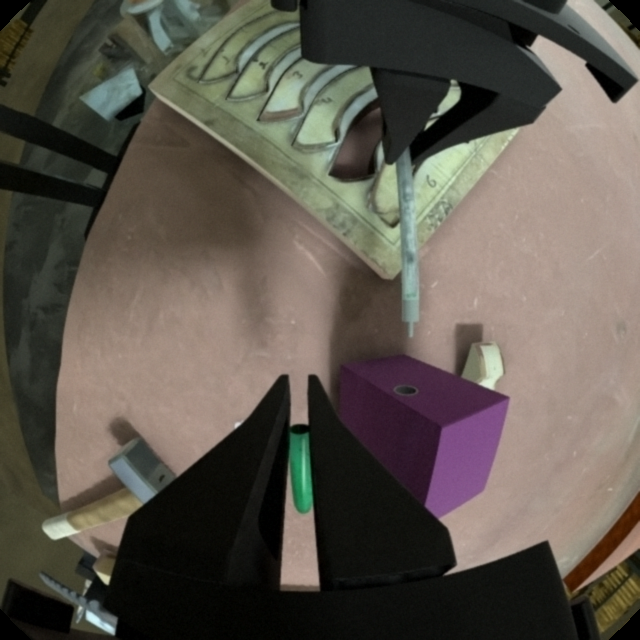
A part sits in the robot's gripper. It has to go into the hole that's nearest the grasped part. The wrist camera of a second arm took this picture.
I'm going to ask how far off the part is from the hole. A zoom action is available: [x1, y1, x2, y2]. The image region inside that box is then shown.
[310, 250, 490, 430]
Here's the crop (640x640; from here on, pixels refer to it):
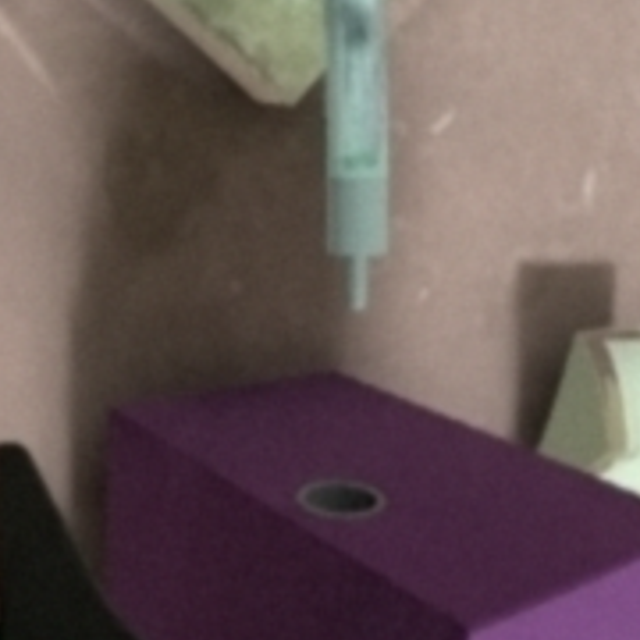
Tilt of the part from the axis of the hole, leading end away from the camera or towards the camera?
towards
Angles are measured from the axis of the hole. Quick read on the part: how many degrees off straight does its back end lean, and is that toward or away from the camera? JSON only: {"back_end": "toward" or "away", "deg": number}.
{"back_end": "away", "deg": 6}
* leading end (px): [356, 310]
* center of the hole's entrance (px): [341, 498]
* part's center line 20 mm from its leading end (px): [357, 149]
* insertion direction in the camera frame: [0.01, 0.98, 0.17]
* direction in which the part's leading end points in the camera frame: [0.01, 1.00, 0.07]
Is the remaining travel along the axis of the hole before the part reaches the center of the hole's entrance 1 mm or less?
no
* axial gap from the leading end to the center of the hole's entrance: 25.3 mm
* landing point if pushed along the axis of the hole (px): [342, 498]
